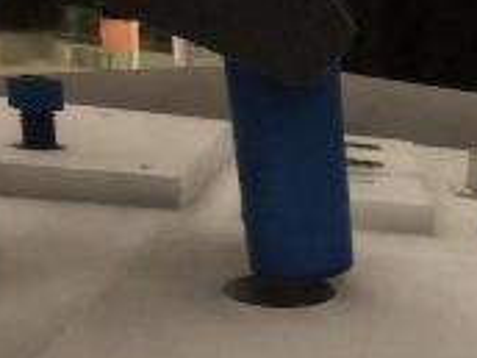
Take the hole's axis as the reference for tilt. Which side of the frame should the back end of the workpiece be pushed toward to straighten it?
Right

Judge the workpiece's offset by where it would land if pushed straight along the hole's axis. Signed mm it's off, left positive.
-3 mm
